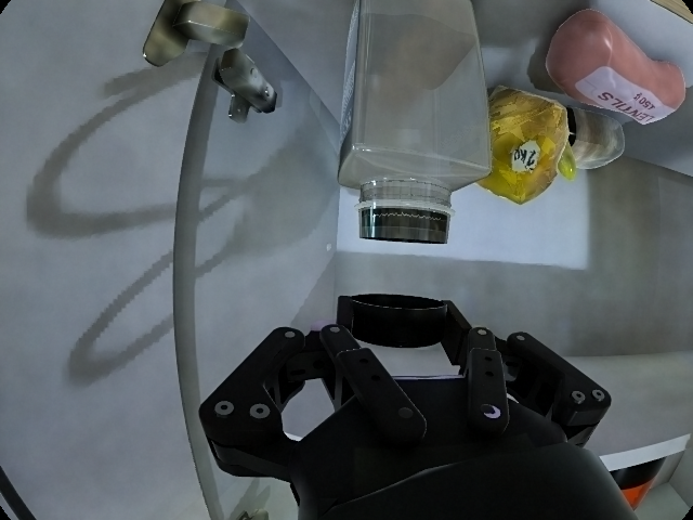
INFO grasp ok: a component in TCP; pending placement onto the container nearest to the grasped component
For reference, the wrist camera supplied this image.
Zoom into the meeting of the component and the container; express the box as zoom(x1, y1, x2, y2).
zoom(320, 200, 480, 360)
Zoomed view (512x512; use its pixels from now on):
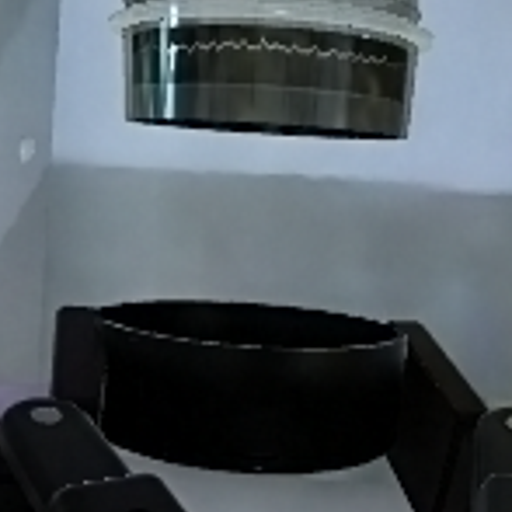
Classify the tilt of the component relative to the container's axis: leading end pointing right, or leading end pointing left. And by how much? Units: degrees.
0.3° left
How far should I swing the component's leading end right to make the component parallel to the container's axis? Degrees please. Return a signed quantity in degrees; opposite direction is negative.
0.3
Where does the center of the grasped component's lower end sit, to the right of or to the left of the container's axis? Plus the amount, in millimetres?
0.4 mm left
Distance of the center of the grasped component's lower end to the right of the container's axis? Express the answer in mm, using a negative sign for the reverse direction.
-0.4
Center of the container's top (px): (266, 129)
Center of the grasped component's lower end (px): (249, 321)
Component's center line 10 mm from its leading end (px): (245, 377)
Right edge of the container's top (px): (407, 139)
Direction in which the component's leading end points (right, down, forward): [0.06, -1.00, -0.01]
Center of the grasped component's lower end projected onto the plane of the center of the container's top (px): (263, 129)
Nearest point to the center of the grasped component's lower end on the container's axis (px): (252, 321)
